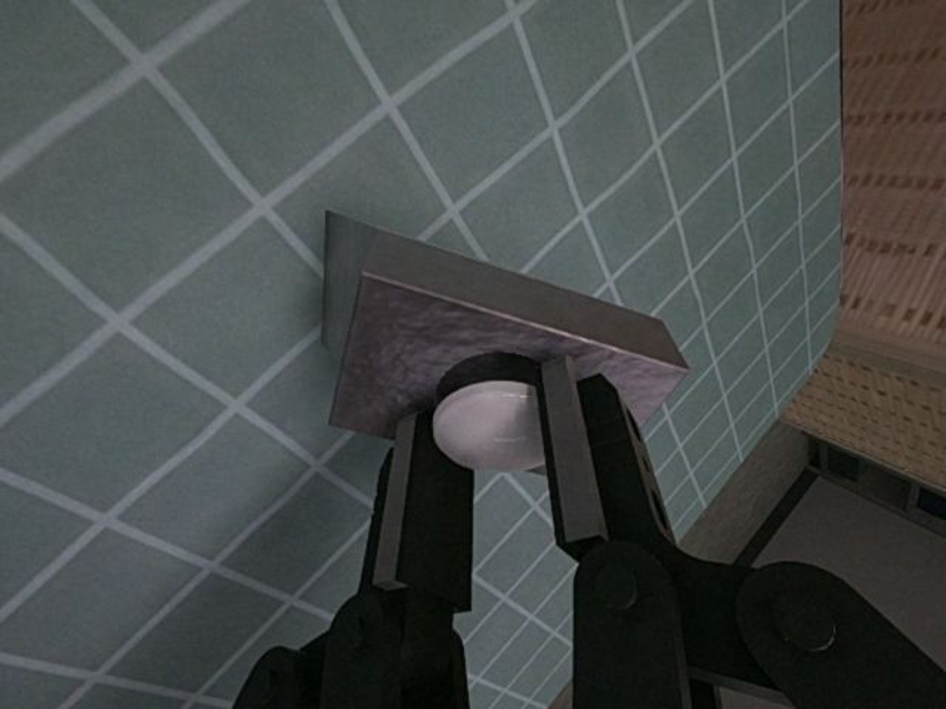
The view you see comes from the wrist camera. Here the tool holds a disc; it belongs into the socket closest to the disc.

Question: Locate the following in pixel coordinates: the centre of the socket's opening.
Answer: [497, 402]
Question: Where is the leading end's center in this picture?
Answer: [500, 407]
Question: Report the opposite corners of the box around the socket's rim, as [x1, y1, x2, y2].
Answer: [434, 352, 561, 444]
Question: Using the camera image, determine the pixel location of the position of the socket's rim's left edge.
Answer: [434, 404]
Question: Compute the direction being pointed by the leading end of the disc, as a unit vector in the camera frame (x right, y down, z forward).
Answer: [0.03, -0.70, 0.71]
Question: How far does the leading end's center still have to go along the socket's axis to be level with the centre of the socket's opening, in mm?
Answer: 5 mm
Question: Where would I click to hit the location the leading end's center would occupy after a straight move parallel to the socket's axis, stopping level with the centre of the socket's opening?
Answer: [499, 394]
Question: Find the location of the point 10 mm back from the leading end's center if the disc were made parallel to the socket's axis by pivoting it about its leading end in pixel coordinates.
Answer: [501, 441]
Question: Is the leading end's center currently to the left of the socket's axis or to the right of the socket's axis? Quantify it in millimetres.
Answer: 0 mm
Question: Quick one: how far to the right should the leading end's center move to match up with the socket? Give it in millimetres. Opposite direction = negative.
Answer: 0
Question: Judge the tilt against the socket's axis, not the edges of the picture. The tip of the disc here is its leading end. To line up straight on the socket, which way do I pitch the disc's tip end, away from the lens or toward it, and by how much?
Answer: Away from the lens, 6°
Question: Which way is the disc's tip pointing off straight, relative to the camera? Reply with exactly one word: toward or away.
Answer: toward
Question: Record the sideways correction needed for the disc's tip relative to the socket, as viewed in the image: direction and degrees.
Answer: Left, 2°
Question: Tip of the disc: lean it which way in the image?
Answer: Left
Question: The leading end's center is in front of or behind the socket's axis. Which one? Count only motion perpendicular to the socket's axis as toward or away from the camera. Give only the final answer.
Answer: In front
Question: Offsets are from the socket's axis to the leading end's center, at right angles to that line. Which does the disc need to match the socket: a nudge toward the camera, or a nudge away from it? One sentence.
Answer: It needs a nudge away from the camera.
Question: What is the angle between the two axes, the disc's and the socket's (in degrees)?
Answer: 6°
